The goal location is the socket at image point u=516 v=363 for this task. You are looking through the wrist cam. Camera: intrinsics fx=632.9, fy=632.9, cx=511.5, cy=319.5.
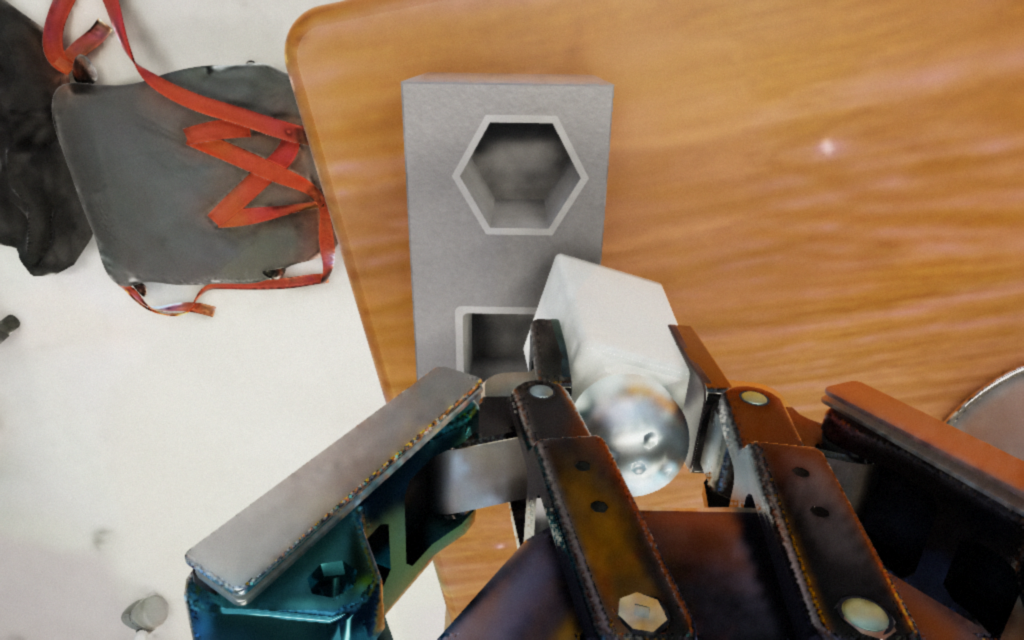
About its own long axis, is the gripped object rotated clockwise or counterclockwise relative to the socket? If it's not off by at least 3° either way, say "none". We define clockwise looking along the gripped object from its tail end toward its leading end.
clockwise
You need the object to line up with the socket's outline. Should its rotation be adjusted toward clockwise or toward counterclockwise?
It should be adjusted toward counterclockwise.
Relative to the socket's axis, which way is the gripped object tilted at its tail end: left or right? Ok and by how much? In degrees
right, 1°
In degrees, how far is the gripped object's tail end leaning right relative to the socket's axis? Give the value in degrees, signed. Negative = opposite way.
1
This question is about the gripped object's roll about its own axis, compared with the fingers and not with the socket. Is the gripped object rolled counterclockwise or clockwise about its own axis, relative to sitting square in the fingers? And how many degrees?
clockwise, 15°
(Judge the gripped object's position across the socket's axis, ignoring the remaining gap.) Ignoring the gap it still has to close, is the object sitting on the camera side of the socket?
Yes
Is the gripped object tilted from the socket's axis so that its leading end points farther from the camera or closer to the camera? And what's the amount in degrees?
farther, 1°
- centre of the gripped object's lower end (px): [590, 317]
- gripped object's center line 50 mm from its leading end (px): [615, 396]
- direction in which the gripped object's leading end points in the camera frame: [-0.01, -0.39, 0.92]
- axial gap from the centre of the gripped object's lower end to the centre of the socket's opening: 2.4 mm
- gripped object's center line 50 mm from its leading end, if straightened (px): [611, 398]
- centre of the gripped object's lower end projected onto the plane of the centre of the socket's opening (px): [590, 314]
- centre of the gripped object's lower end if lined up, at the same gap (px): [516, 366]
